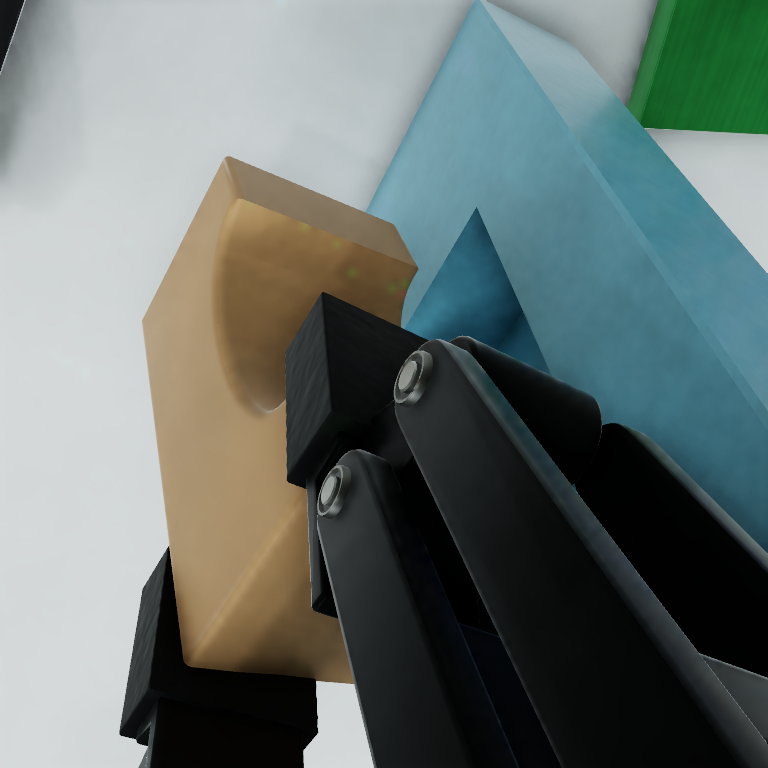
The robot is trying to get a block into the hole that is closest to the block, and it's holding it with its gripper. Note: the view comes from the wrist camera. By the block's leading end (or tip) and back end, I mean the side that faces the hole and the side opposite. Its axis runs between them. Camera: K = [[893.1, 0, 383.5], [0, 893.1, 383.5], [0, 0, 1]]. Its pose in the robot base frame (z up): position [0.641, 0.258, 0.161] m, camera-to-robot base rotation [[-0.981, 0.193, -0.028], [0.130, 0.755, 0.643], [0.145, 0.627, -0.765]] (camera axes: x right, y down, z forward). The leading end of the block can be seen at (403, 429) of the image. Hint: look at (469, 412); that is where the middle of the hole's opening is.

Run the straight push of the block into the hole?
Not yet. Tilt the block's back end 9° farther from the camera, pivoting on its leading end. Roll it 2° clockwise, as seen from its back end. Shift the block 4.5 mm up in the image and 3.6 mm closer to the camera. Then guide it straight in.
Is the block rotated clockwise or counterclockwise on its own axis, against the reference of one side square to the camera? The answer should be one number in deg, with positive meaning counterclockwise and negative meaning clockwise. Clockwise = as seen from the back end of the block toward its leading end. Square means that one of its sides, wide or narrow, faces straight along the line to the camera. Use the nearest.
-35
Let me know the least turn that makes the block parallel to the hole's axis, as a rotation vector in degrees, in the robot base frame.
[4, 6, 5]
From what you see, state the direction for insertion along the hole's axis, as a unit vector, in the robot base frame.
[-0.83, 0.55, 0.00]
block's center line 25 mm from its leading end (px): (233, 383)
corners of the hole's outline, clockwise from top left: (476, 206), (609, 505), (460, 675), (387, 356)
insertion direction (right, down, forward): [0.89, 0.26, 0.38]
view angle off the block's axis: 57°
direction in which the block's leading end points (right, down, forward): [0.82, 0.24, 0.52]
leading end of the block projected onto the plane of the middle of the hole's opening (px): (448, 441)
